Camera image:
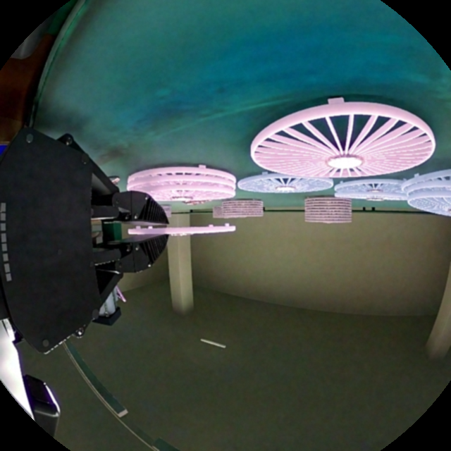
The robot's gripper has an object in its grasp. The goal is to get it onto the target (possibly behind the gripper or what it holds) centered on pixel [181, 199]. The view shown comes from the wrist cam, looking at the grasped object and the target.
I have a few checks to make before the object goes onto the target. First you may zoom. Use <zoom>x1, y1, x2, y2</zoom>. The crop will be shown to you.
<zoom>120, 150, 240, 270</zoom>
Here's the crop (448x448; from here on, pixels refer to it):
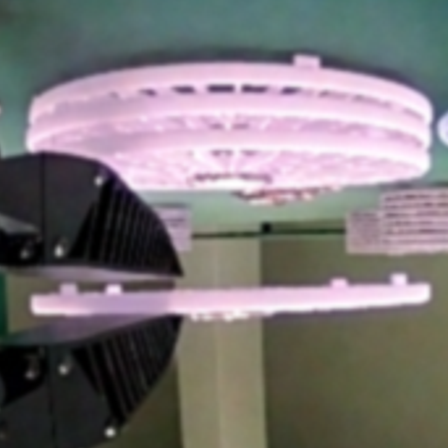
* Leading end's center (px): (230, 281)
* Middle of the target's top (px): (229, 185)
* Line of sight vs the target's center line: 85.0 degrees
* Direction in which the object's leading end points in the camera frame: [-0.03, -1.00, 0.00]
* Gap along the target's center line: 34 mm
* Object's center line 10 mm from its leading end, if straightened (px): (230, 309)
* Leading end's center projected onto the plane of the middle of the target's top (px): (229, 185)
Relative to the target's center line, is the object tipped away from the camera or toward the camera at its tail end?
Toward
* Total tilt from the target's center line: 3.4 degrees
